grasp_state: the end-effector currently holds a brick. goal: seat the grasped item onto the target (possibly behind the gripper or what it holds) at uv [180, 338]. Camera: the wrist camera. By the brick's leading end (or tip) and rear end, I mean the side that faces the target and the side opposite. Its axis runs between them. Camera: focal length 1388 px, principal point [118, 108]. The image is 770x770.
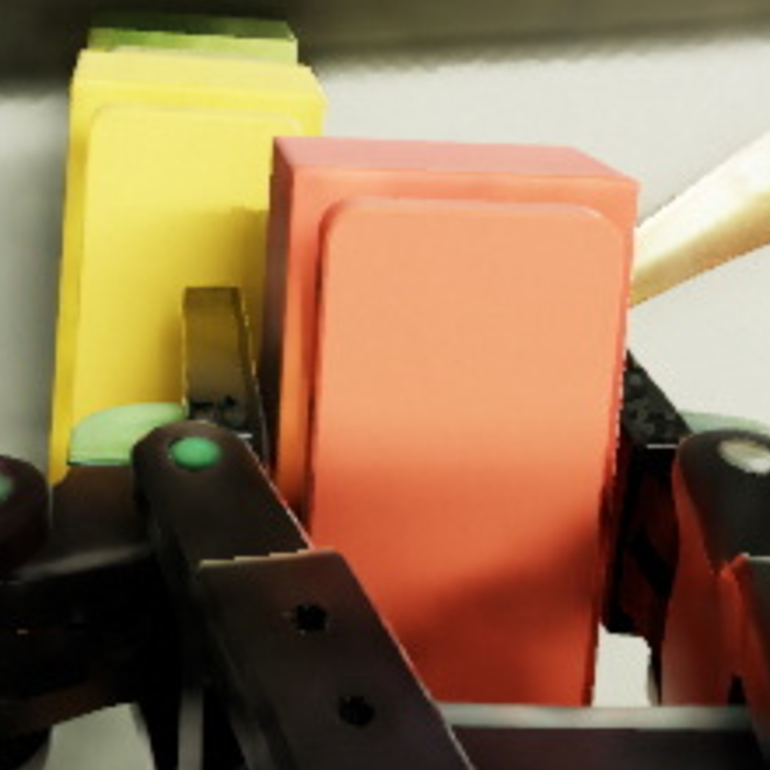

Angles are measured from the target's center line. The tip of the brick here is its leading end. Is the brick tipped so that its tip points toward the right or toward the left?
Its tip points toward the left.
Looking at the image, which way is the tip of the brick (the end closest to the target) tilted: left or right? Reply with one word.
left
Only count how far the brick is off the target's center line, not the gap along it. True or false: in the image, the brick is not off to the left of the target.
True
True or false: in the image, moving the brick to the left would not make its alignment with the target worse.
True
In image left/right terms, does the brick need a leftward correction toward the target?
Yes
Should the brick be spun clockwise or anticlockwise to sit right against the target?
clockwise
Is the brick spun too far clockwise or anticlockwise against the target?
anticlockwise
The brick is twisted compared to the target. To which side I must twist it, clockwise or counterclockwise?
Clockwise
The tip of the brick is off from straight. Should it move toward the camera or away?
toward
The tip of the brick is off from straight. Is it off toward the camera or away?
away
